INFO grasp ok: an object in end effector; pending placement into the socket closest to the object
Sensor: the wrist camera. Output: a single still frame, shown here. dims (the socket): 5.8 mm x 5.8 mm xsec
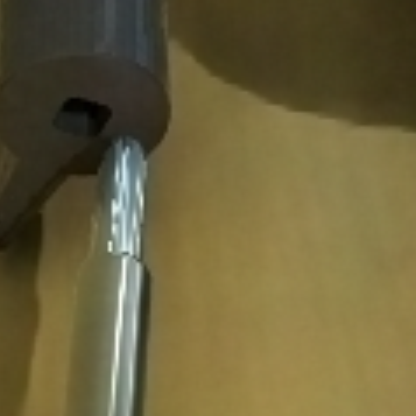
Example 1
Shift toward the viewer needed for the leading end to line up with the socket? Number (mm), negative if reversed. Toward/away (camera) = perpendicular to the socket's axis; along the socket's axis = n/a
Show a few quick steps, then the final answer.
Leading end at (125, 135), socket at (82, 117)
Gap along the axis ≈ 2.6 mm
Pushed straight in, it lands at (124, 118)
Its miss has a component of 1.4 px away from the viewer
Scale that way ≈ 6.1 px/mm
Offset = 1.4 / 6.1 = 0.2 mm
So: 0.2

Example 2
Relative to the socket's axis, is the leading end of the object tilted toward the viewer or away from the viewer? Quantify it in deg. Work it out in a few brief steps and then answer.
If it were straight, the object would be seen about 47° from end-on
It's seen about 42° from end-on
Its rear end leans 47 - 42 = 5° toward the viewer, so its leading end points away from the viewer
So: away, 5 deg

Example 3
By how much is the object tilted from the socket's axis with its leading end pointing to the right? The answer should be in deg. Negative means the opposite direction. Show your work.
Leading end at (125, 135)
30 mm back along its center line: (109, 337)
If it were straight, that would be at (131, 354)
The difference has a component of 21.8 px to the left
At about 10.0 px/mm, that's 21.8 / 10.0 = 2.2 mm
Its rear end leans asin(2.2 / 30) = 4° that way, so its leading end points to the right
So: 4
